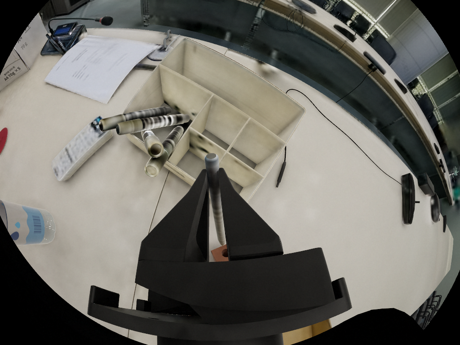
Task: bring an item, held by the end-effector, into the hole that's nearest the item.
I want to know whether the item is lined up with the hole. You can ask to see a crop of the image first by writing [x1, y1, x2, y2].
[170, 200, 270, 300]
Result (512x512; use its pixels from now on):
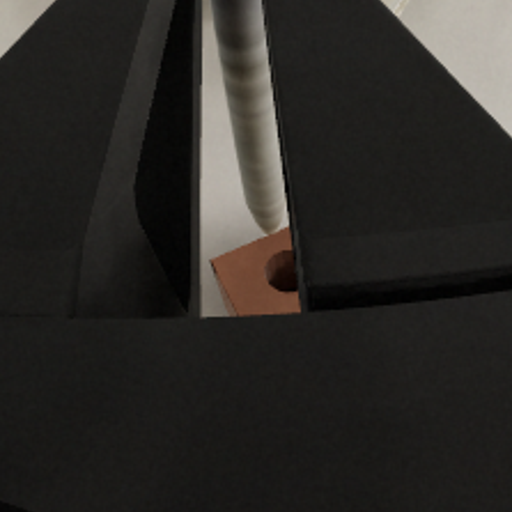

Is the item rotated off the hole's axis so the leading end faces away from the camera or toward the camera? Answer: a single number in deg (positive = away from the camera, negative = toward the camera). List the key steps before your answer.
If it were straight, the item would be seen about 25° from end-on
It's seen about 25° from end-on
Its back end leans 25 - 25 = 0°
Final answer: 0

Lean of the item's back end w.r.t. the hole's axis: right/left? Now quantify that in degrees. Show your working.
Leading end at (269, 225)
50 mm back along its center line: (255, 120)
If it were straight, that would be at (254, 121)
The difference has a component of 1.2 px right
At about 5.0 px/mm, that's 1.2 / 5.0 = 0.2 mm
Its back end leans asin(0.2 / 50) = 0° that way
Final answer: 0°

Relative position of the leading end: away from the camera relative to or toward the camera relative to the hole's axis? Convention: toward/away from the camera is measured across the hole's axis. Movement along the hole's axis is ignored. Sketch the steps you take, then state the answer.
Leading end at (269, 225), hole at (288, 271)
Gap along the axis ≈ 27.5 mm
Pushed straight in, it lands at (276, 266)
Its miss has a component of 6.0 px away from the camera
Scale that way ≈ 3.3 px/mm
Offset = 6.0 / 3.3 = 1.8 mm
Final answer: Away

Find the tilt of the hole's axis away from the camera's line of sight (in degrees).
22°

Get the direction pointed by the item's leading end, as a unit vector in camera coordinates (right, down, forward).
[0.02, 0.75, 0.66]

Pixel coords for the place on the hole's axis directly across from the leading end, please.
(283, 230)
